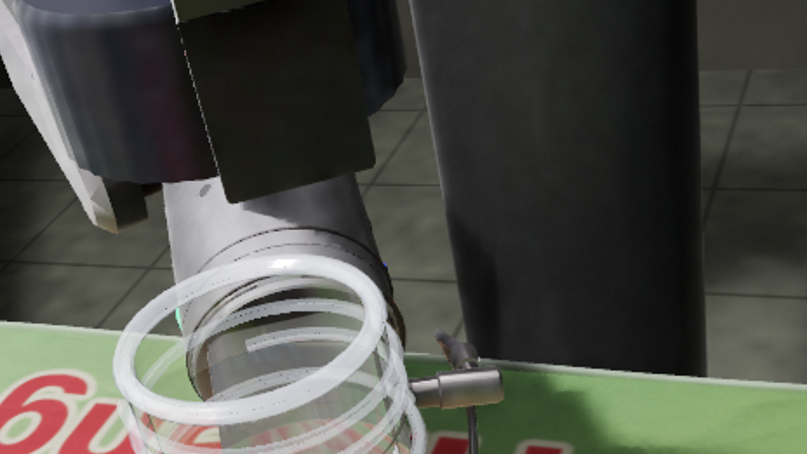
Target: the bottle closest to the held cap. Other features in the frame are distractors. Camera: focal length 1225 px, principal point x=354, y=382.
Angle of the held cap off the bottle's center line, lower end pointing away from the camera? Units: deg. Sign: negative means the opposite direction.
0

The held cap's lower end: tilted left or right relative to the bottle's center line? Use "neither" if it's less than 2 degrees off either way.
neither

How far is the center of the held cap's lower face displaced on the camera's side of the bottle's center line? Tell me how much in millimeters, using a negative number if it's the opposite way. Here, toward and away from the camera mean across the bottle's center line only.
-10.0

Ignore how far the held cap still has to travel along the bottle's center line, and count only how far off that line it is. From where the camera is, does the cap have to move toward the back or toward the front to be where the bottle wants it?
front

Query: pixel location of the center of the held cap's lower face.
x=234, y=95

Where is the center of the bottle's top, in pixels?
x=246, y=324

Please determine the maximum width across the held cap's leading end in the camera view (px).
353 px

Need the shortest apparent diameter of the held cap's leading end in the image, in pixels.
137 px

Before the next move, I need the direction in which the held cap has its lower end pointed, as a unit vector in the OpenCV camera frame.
[0.20, 0.78, 0.59]

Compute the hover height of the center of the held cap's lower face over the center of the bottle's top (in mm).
23.9 mm

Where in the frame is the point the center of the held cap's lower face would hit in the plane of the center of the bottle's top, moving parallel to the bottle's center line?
x=281, y=271

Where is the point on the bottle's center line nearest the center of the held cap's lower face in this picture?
x=193, y=143

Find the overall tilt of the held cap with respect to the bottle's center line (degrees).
1 degree

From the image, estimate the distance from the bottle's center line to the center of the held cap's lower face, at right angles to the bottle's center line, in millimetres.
11.6 mm
